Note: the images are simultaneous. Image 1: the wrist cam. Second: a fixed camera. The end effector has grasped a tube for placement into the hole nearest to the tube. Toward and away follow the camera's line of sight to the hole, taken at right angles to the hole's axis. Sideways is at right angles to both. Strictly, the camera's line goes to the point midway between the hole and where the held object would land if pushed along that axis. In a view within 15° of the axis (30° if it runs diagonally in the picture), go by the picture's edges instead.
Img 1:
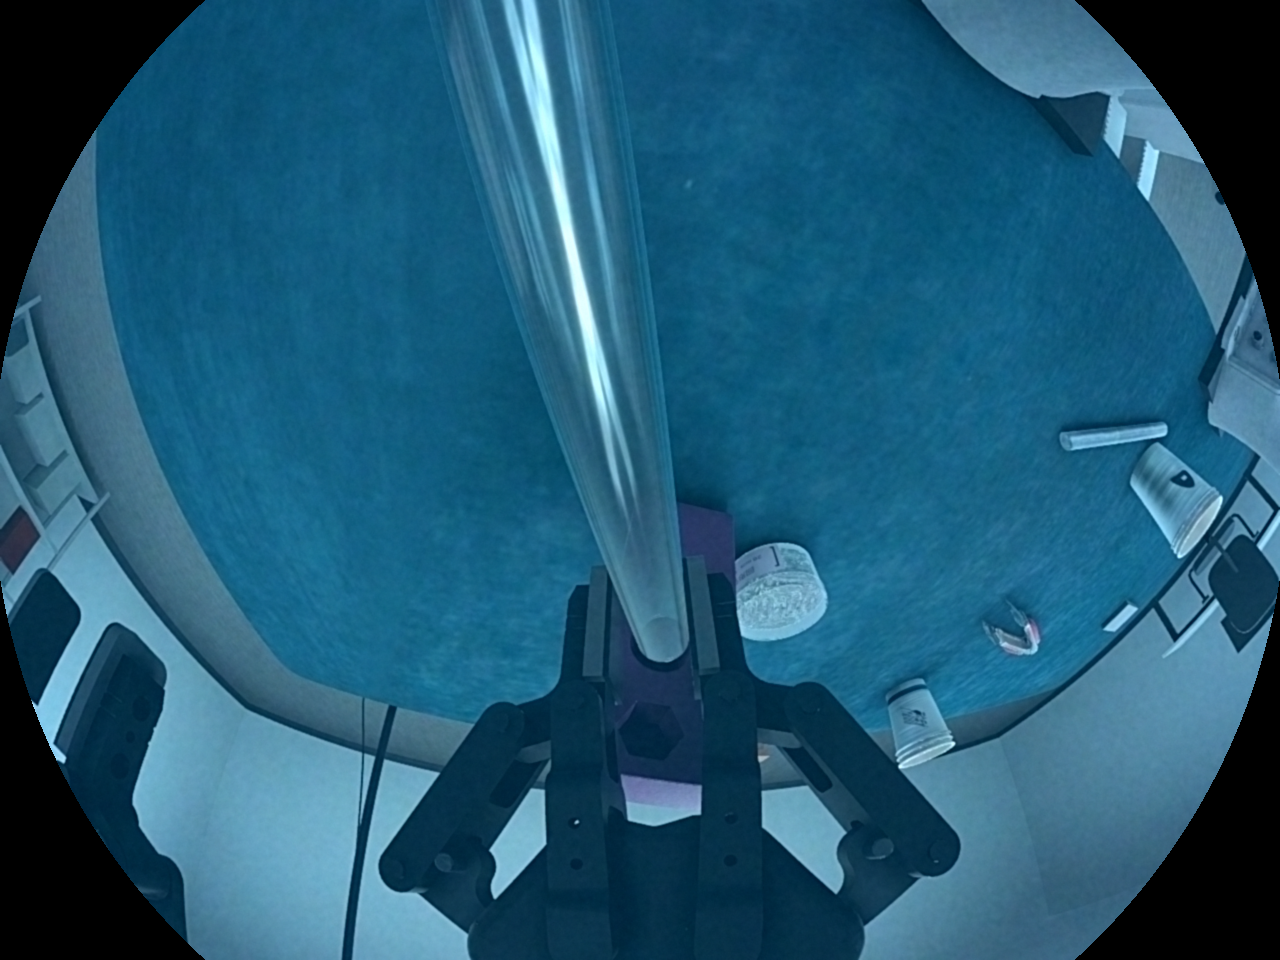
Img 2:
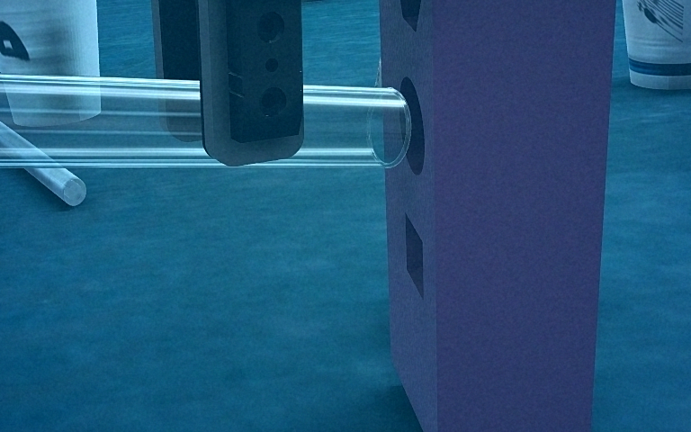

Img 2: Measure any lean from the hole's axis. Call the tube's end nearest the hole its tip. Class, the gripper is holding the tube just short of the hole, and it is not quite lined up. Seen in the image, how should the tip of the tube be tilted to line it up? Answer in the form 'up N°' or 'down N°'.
up 7°
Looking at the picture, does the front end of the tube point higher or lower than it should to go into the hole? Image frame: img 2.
lower
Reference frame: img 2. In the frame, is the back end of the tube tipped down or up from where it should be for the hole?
up
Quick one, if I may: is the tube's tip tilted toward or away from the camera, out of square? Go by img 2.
Away
